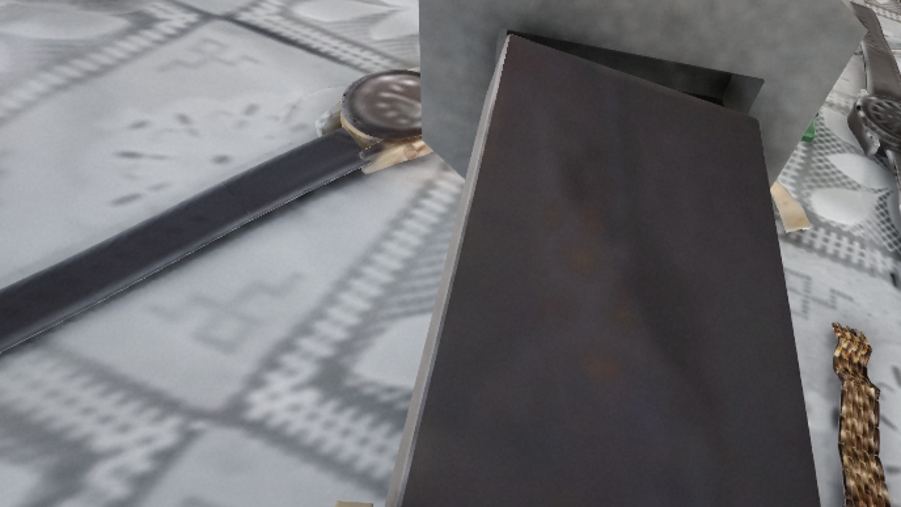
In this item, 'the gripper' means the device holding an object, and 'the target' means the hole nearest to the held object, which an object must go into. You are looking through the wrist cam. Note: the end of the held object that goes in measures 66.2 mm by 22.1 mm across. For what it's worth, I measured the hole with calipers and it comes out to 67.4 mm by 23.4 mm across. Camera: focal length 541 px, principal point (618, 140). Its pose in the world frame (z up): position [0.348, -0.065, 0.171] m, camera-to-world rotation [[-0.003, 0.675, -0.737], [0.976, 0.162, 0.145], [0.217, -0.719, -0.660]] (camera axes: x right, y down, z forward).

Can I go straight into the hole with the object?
Not yet. Tilt the object's rear end 3 degrees right and 10 degrees towards the camera, pivoting on its leading end. Turn it 11 degrees counterclockwise, as seen from its rear end. Then slide it straight in.

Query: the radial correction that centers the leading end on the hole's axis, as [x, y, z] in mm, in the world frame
[0.0, 0.3, 0.3]

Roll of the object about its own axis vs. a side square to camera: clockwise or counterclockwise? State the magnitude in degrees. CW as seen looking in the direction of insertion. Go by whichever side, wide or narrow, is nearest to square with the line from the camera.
22 degrees clockwise
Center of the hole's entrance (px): (625, 91)
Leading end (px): (624, 104)
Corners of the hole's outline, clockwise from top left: (498, 27), (765, 79), (732, 144), (491, 103)
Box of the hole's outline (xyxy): [491, 27, 765, 144]
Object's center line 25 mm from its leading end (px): (620, 189)
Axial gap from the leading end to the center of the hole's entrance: 5.2 mm
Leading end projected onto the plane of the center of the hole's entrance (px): (624, 92)
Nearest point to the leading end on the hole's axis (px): (625, 104)
